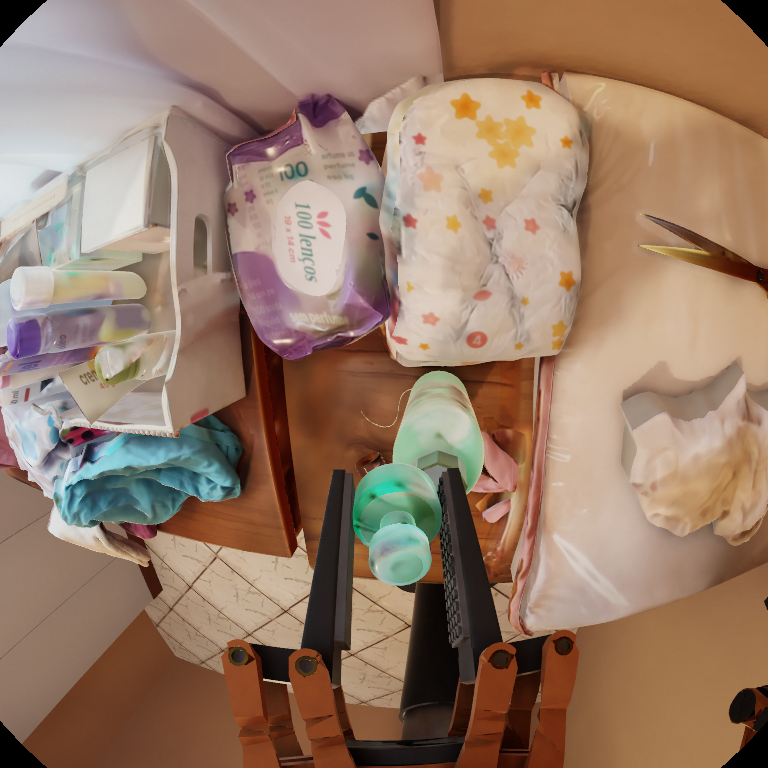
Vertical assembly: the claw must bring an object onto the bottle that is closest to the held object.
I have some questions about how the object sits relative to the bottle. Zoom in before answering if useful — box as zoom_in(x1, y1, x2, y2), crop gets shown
zoom_in(240, 380, 500, 640)
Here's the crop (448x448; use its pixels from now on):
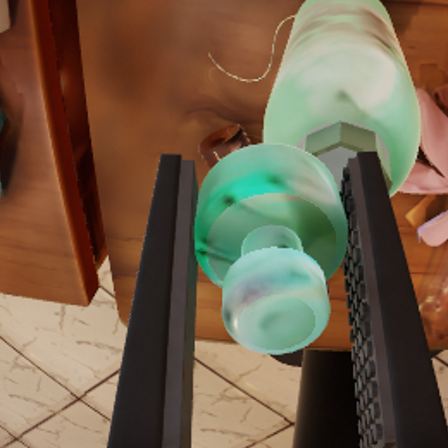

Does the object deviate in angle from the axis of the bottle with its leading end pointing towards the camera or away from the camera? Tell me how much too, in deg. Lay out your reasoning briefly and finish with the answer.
If it were straight, the object would be seen about 32° from end-on
It's seen about 31° from end-on
Its back end leans 32 - 31 = 1° towards the camera, so its leading end points away from the camera
So: 1 degree away

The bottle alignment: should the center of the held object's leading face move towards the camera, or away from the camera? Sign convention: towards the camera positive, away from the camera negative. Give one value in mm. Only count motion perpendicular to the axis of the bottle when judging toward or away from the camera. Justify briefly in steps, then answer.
Leading end at (268, 205), bottle at (341, 186)
Gap along the axis ≈ 26.3 mm
Pushed straight on, it lands at (279, 156)
Its miss has a component of 23.0 px towards the camera
Scale that way ≈ 3.15 px/mm
Offset = 23.0 / 3.15 = 7.3 mm
So: -7.3

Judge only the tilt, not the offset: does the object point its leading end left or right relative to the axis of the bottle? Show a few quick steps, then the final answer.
Leading end at (268, 205)
30 mm back along its center line: (274, 282)
If it were straight, that would be at (249, 282)
The difference has a component of 24.0 px right
At about 5.17 px/mm, that's 24.0 / 5.17 = 4.6 mm
Its back end leans asin(4.6 / 30) = 9° that way, so its leading end points left
So: left

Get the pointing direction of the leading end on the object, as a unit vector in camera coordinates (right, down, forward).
[-0.01, -0.21, 0.98]

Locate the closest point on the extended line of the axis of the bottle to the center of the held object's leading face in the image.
(340, 238)
